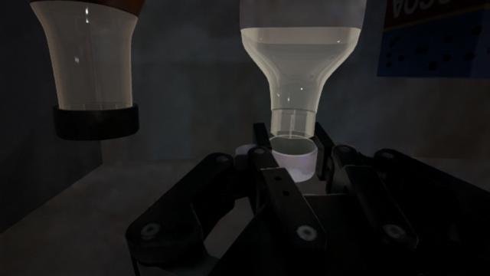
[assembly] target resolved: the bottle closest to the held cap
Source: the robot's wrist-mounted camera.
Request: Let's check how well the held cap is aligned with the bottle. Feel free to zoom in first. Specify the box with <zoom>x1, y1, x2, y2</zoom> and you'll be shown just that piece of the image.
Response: <zoom>240, 100, 340, 200</zoom>
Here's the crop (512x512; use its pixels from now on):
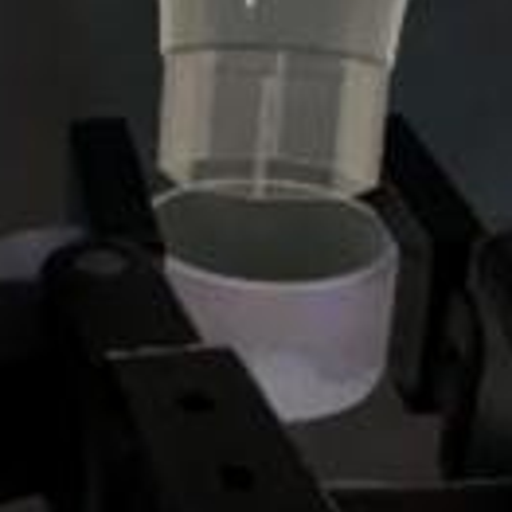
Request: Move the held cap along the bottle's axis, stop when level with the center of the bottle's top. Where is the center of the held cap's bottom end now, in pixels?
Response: (268, 181)
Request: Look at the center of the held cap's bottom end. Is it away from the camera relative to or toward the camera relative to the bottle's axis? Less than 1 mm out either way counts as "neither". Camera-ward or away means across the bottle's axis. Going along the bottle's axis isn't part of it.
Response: Toward
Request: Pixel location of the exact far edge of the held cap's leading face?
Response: (268, 178)
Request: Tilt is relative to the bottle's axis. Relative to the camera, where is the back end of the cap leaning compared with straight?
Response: Away from the camera
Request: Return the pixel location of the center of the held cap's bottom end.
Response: (264, 229)
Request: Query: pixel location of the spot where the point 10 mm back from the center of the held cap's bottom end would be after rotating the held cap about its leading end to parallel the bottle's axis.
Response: (257, 312)
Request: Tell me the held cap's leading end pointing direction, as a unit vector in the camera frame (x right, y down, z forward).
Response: [0.00, -0.92, -0.40]
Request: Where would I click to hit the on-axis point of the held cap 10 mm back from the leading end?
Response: (258, 306)
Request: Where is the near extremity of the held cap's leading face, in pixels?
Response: (259, 289)
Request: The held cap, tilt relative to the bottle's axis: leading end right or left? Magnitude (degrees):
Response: Left, 0.5°
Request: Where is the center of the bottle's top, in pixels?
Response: (266, 176)
